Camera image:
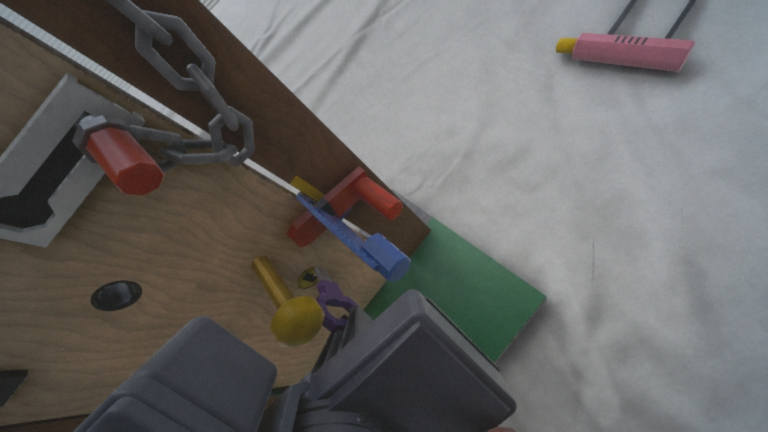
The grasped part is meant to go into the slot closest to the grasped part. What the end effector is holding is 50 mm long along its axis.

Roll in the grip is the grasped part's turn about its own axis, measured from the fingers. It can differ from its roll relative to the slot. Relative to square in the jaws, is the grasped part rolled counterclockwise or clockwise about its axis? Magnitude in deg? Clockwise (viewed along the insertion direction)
Unclear from this view: somewhere between 0° and 31° counterclockwise. A closer look or another angle would help.

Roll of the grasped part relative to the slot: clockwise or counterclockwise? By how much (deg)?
Can't tell exactly from this view: somewhere between 9° clockwise and 22° counterclockwise. A closer look or another angle would help.

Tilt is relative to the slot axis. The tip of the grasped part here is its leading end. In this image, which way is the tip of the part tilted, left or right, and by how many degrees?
Right, 12 degrees

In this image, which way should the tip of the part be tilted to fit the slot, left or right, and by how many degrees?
Left, 12 degrees

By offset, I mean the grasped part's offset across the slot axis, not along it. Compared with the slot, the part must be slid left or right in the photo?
Left

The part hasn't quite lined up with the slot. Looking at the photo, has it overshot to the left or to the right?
It has overshot to the right.

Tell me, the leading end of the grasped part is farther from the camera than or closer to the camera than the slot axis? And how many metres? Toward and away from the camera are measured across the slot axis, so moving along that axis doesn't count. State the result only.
0.0061 m closer

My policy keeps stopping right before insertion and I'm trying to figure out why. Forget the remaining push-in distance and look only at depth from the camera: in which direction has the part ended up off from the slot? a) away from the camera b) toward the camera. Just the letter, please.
b

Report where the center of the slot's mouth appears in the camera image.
(309, 277)

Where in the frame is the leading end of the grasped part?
(319, 267)

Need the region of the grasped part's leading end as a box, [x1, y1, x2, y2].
[313, 265, 324, 270]

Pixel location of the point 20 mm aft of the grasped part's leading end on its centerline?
(329, 289)

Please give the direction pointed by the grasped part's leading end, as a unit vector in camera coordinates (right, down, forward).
[-0.47, -0.60, 0.65]

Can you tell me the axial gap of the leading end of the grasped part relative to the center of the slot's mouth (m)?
0.0030

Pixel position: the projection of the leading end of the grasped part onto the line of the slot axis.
(312, 280)

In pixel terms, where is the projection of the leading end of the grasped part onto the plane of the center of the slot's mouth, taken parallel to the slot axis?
(317, 265)

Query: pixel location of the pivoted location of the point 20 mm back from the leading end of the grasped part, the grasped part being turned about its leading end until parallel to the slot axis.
(335, 286)
